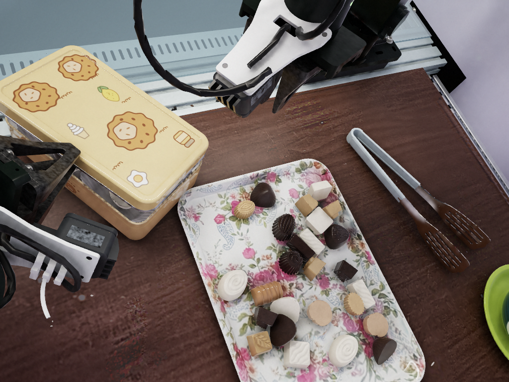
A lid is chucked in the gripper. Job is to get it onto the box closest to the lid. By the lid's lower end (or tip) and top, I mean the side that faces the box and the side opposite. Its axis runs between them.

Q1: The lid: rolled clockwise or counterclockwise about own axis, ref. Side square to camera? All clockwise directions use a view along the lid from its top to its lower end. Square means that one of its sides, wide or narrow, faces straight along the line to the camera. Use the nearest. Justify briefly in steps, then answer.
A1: Across its lower end, its midline runs from (32, 74) to (181, 181)
Square to the camera, that would run from (2, 106) to (196, 145)
So it's rolled about 33° clockwise
Answer: clockwise

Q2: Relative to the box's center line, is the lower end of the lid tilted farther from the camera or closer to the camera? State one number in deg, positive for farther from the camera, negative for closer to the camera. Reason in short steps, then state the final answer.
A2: Lower end at (106, 127)
10 mm back along its center line: (107, 121)
If it were straight, that would be at (106, 122)
The difference has a component of 1.0 px farther from the camera
At about 0.81 px/mm, that's 1.0 / 0.81 = 1.2 mm
Its top leans asin(1.2 / 10) = 7° that way, so its lower end points closer to the camera
Answer: -7

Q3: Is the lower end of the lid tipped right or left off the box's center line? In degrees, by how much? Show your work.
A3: Lower end at (106, 127)
10 mm back along its center line: (107, 121)
If it were straight, that would be at (106, 122)
The difference has a component of 1.3 px right
At about 1.02 px/mm, that's 1.3 / 1.02 = 1.3 mm
Its top leans asin(1.3 / 10) = 7° that way, so its lower end points left
Answer: left, 7°

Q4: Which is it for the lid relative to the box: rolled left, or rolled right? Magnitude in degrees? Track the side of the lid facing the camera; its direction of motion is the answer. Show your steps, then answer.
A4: Across its lower end, its midline runs from (32, 74) to (181, 181)
Matched to the box, that would run from (36, 71) to (178, 184)
So it's rolled about 4° right
Answer: right, 4°
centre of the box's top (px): (108, 139)
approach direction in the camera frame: [-0.28, 0.43, 0.86]
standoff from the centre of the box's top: 21.5 mm
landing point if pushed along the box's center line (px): (107, 138)
